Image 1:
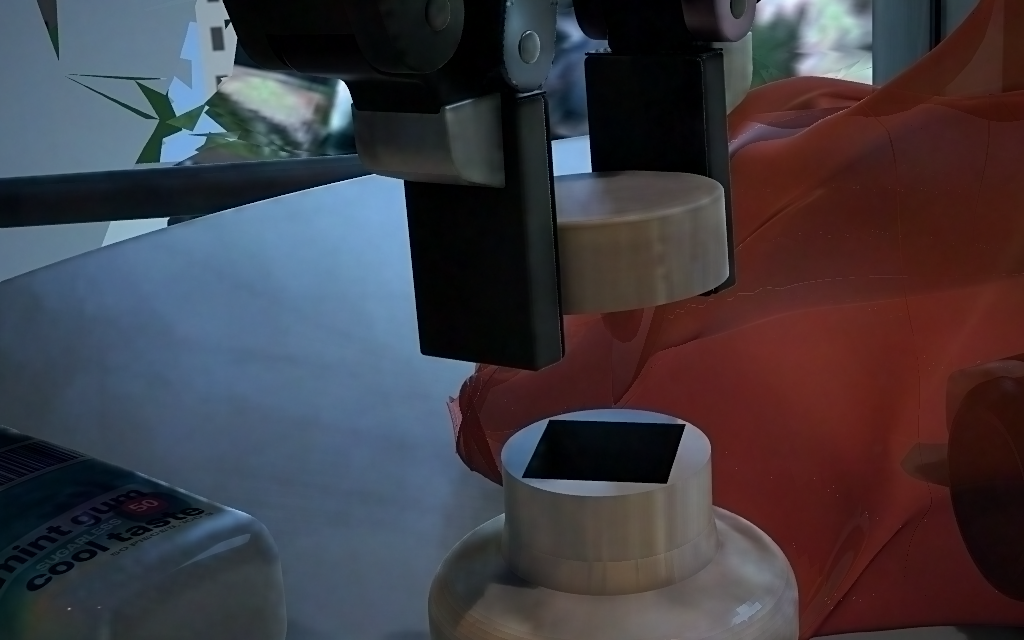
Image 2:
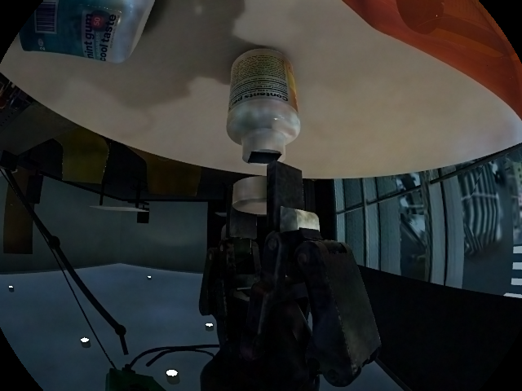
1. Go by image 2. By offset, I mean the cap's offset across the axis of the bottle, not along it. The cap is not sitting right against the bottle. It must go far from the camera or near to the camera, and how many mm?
Far from the camera, by 7 mm.
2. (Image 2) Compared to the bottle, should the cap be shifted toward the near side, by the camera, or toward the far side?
Toward the far side, 7 mm.
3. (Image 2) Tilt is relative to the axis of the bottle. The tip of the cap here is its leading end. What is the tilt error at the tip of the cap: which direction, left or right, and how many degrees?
Right, 1.6°
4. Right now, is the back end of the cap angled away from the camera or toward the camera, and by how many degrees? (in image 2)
Toward the camera, 6.5 degrees
